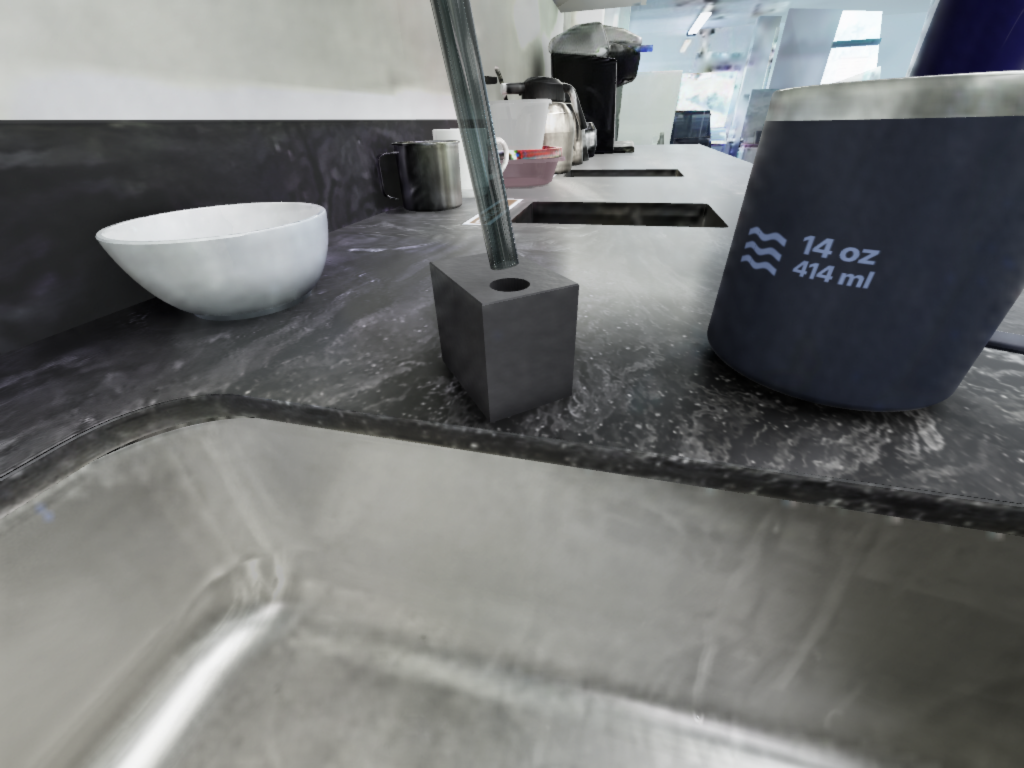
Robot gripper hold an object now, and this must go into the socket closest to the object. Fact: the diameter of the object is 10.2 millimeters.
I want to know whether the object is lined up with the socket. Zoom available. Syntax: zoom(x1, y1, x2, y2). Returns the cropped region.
zoom(430, 160, 590, 320)
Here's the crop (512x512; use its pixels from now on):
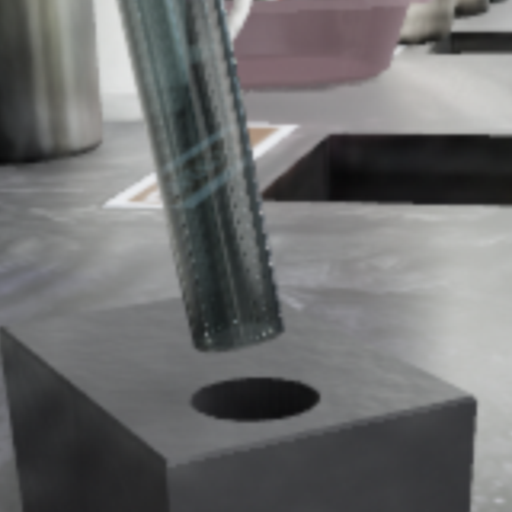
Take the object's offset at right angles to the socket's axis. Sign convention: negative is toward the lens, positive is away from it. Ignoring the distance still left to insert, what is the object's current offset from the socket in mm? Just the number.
2.4
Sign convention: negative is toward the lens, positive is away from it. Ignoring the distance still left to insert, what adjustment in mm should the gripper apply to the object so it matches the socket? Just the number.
-2.4
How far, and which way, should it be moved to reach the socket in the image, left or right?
1.4 mm right
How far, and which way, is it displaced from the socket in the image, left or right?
1.4 mm left
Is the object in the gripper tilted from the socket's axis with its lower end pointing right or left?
right
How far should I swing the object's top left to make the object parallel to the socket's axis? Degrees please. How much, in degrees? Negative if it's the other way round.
-10
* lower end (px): (239, 336)
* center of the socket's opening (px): (254, 398)
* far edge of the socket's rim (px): (254, 377)
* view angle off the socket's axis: 71°
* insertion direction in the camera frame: [0.03, 0.84, 0.55]
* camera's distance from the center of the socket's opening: 14.6 cm
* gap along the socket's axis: 6.1 mm
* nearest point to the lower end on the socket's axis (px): (253, 343)
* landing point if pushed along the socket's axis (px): (241, 391)
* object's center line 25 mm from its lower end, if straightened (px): (230, 83)
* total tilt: 10°
